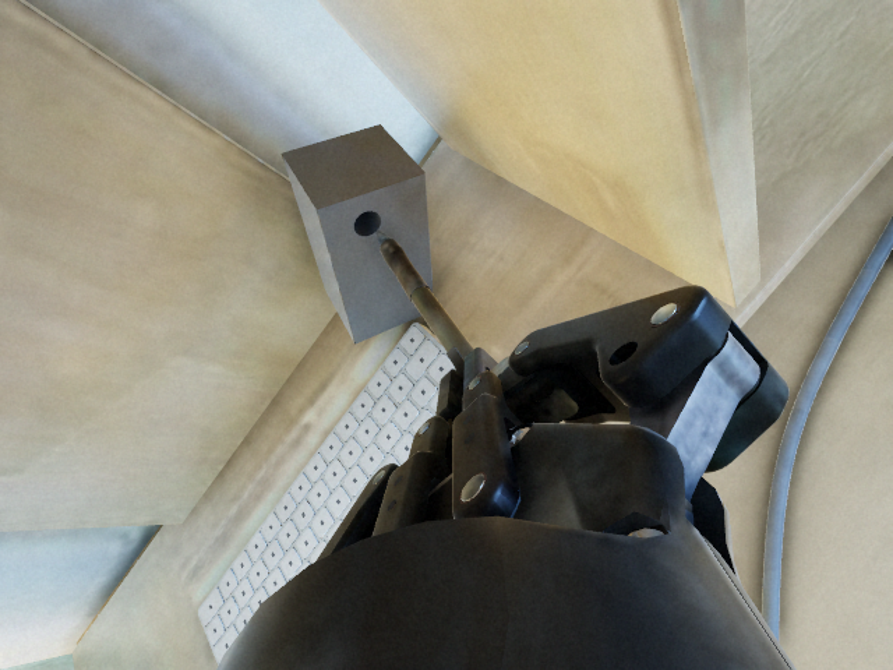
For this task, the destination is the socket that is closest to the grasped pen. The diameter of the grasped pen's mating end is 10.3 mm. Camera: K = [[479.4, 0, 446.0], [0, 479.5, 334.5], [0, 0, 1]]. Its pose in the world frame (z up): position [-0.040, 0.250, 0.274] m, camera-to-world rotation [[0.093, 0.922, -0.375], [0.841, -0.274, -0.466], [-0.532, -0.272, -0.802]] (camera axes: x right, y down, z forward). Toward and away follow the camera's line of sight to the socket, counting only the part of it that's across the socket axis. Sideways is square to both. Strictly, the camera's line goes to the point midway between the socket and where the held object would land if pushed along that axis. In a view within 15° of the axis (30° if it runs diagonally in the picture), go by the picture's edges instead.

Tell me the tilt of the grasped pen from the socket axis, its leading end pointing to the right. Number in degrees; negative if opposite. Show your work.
Leading end at (377, 231)
50 mm back along its center line: (421, 294)
If it were straight, that would be at (422, 293)
The difference has a component of 1.5 px to the left
At about 2.22 px/mm, that's 1.5 / 2.22 = 0.7 mm
Its rear end leans asin(0.7 / 50) = 1° that way, so its leading end points to the right
Final answer: 1
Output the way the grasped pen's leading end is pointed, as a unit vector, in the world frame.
[-0.88, -0.47, -0.01]
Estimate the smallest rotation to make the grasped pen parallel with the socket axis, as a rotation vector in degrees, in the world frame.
[0, 1, 1]
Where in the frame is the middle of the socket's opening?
(367, 224)
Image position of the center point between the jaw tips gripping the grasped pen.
(479, 380)
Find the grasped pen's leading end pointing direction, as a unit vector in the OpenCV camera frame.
[-0.47, -0.68, 0.56]
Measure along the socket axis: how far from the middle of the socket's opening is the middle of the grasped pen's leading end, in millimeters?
10.3 mm
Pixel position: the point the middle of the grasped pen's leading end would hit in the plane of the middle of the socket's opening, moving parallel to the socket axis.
(369, 220)
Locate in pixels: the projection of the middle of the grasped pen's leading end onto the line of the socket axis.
(375, 235)
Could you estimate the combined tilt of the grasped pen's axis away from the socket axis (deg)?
1
